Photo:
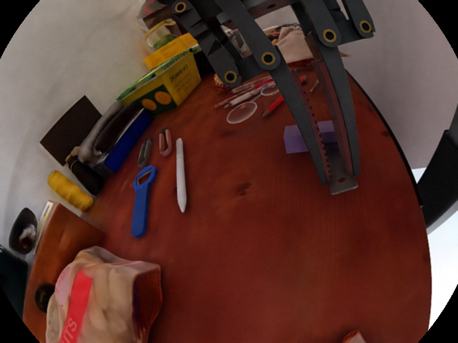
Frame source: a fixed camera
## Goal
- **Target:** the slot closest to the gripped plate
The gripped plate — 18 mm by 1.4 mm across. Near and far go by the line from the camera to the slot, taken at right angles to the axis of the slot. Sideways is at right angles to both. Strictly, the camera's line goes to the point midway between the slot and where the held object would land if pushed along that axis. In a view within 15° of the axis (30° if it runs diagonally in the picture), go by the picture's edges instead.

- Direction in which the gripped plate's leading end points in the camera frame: [0.26, -0.58, 0.77]
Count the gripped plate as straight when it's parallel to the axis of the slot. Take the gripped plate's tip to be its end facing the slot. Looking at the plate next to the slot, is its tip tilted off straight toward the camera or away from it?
Its tip is tilted off toward the camera.
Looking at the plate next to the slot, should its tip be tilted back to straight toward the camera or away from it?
Its tip should be tilted back away from the camera.
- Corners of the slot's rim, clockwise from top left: (315, 144), (338, 141), (338, 144), (315, 147)
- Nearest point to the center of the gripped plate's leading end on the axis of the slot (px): (327, 145)
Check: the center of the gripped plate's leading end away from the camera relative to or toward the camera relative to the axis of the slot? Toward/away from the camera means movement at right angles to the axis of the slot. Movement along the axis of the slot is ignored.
Away
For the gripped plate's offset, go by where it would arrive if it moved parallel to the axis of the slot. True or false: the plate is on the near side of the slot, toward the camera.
False
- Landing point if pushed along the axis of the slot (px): (328, 149)
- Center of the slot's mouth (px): (326, 144)
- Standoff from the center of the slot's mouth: 1.9 mm
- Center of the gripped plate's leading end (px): (329, 150)
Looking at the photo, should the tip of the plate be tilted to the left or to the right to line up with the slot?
To the right.
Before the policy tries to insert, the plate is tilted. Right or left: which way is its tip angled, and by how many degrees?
Left, 2.8 degrees
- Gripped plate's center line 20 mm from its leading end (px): (335, 164)
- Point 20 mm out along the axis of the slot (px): (331, 156)
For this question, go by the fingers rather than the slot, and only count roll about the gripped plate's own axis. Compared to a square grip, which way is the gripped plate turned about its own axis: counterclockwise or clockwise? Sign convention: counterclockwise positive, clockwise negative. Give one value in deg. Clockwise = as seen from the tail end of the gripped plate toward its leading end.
+1.7
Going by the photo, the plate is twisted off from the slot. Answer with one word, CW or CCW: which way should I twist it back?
CW
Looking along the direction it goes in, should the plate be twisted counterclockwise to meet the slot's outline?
No.
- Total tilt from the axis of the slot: 4.7°
